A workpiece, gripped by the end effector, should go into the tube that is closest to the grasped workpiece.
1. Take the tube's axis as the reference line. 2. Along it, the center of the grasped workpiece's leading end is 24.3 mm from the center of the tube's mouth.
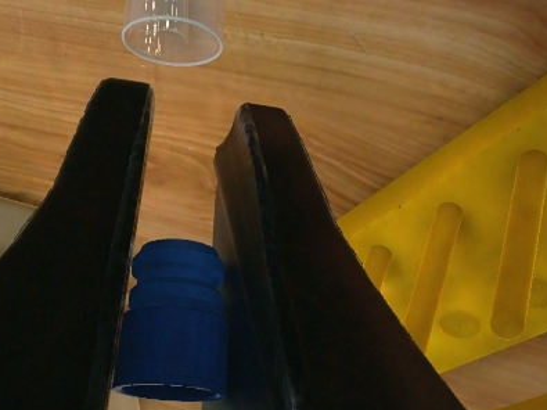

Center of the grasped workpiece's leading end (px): [179, 252]
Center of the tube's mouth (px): [172, 43]
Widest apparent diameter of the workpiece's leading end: 92 px
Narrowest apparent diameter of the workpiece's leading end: 31 px
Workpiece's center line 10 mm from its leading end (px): [173, 334]
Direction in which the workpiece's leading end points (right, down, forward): [0.05, -0.95, 0.32]
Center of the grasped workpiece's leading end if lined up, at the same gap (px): [154, 244]
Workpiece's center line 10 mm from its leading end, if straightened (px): [172, 336]
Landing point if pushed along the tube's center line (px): [196, 60]

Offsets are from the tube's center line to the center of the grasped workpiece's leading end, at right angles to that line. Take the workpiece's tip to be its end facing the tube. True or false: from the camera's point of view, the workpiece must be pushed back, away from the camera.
False

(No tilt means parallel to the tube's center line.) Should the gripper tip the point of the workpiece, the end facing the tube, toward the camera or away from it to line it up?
Toward the camera

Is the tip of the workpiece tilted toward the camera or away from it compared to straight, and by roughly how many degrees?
Away from the camera, 9.6°

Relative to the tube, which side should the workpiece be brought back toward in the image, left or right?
Left

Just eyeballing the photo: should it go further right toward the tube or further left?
It should go further left.

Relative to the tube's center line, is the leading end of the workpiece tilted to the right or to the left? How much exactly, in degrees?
0.4° left
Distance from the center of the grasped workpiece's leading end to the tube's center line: 4.9 mm
